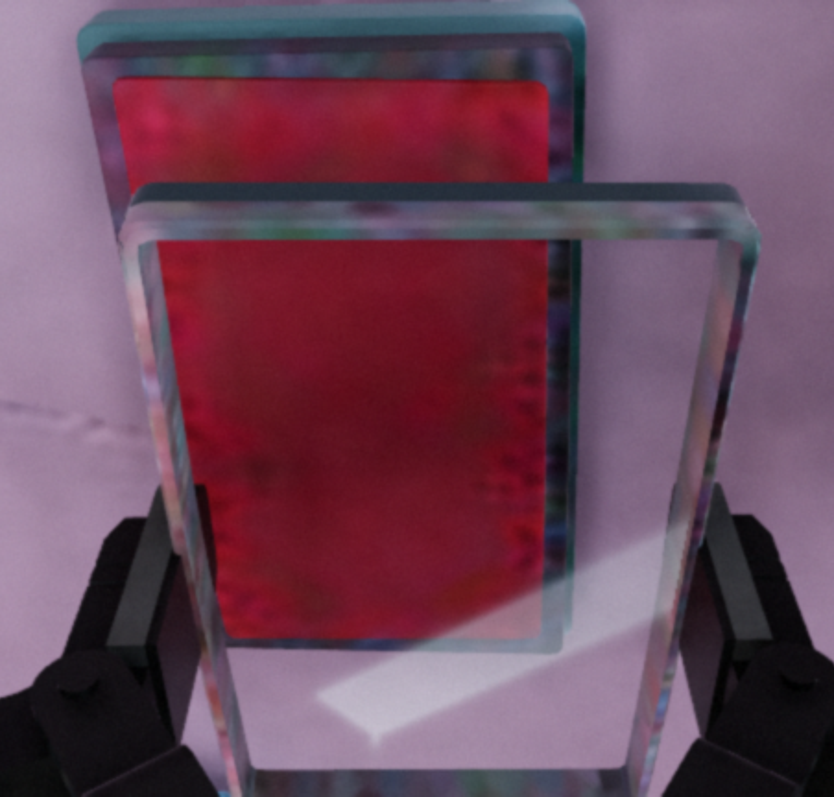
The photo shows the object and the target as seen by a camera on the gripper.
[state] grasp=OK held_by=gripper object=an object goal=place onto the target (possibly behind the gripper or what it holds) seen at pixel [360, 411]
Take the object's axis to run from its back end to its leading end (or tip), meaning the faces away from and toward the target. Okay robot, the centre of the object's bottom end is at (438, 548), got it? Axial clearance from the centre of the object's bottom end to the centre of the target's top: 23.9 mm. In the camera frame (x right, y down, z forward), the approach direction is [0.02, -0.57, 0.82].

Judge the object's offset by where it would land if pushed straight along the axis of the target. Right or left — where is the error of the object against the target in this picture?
Right
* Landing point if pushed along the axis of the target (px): (445, 456)

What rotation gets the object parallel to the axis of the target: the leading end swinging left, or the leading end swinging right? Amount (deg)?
Right, 4°

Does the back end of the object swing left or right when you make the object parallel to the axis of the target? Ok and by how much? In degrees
Left, 4°
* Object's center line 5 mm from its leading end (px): (438, 571)
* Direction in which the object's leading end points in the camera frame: [-0.04, -0.62, 0.78]
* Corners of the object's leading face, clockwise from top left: (117, 181), (749, 182), (636, 773), (237, 783)

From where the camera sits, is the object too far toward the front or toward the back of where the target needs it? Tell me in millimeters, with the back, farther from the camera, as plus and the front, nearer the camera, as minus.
+7.3 mm

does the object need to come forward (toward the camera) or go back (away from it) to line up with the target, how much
forward, 7.3 mm

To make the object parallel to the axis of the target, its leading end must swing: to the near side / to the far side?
Far side

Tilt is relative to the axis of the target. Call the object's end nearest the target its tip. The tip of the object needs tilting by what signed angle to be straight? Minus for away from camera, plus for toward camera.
-4°

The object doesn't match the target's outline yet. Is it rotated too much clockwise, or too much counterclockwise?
It's rotated too much clockwise.

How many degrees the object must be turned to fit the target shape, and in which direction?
3° counterclockwise
